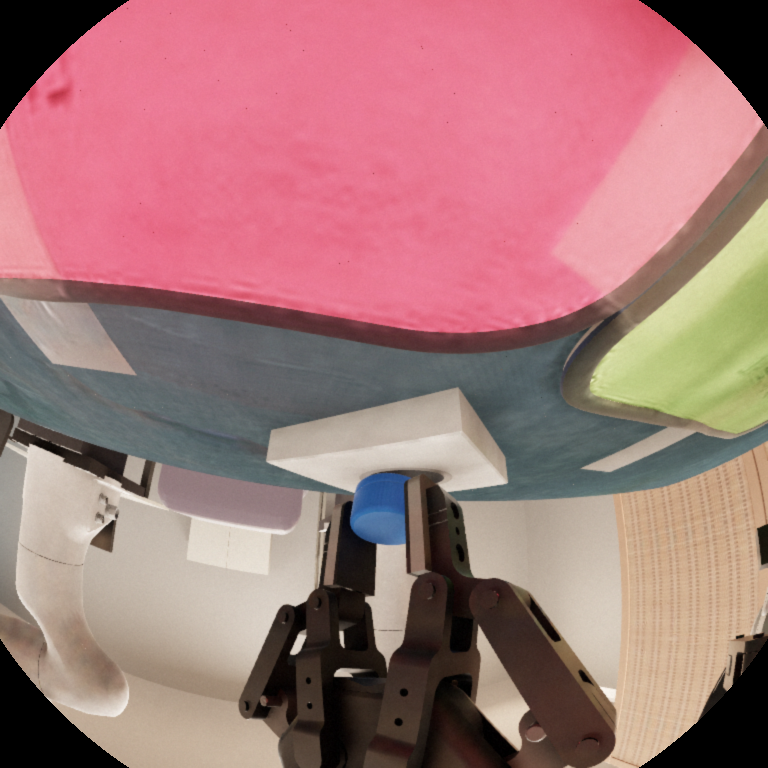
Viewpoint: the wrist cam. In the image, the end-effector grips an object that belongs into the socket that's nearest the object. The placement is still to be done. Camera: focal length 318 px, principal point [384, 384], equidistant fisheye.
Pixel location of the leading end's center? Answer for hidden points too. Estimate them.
[391, 495]

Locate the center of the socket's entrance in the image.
[405, 479]

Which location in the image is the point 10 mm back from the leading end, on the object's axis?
[388, 514]

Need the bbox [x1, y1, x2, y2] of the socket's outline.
[367, 469, 444, 486]

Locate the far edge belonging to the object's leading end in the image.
[390, 514]

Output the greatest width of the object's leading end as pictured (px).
71

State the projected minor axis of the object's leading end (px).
42

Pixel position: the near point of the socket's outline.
[406, 469]

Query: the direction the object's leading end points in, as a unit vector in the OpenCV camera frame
[0.11, -0.54, 0.83]

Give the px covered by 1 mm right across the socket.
2.3

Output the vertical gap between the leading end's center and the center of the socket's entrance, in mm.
7

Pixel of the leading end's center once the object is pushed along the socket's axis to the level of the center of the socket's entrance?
[391, 478]

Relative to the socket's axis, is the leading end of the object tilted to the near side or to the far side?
Far side

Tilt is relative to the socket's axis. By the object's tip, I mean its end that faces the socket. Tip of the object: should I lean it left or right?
Left.

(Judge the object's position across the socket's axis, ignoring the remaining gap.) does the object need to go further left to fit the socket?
no

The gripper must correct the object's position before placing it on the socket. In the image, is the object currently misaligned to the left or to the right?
To the left
